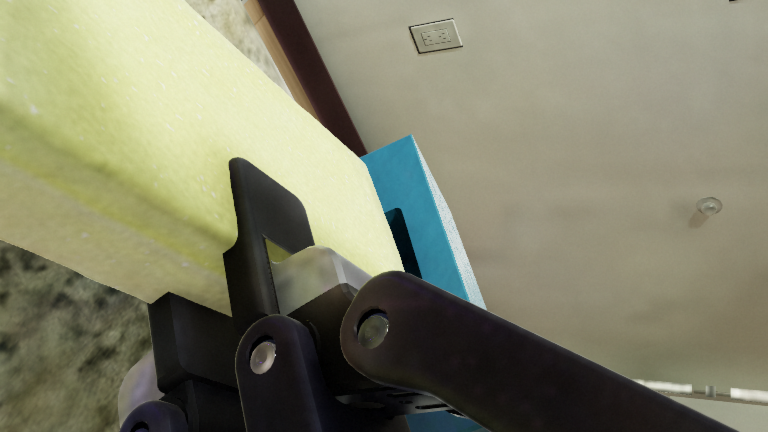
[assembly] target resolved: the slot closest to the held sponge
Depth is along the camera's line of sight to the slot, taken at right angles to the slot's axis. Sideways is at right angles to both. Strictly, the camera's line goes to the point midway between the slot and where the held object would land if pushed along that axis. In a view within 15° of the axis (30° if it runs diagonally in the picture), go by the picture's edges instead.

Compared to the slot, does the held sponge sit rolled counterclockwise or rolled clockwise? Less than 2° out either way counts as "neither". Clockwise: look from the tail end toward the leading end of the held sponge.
neither

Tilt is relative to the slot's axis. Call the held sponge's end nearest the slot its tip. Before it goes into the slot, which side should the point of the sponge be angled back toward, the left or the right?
It should be angled back toward the left.

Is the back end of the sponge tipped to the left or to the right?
left

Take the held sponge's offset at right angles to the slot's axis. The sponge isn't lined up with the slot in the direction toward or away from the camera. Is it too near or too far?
Too far

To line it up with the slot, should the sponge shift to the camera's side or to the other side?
the camera's side

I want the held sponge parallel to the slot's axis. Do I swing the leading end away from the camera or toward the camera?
Toward

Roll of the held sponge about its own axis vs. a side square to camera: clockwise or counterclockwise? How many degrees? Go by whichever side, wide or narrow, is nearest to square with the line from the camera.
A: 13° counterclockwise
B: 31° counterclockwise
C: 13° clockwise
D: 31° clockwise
D
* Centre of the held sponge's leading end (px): [367, 270]
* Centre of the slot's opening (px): [386, 298]
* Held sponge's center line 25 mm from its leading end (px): [315, 233]
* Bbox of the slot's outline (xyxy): [335, 205, 452, 418]
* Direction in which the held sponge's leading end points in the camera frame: [0.51, 0.42, 0.75]
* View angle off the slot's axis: 44°
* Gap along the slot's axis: 11 mm
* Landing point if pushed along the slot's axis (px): [384, 294]
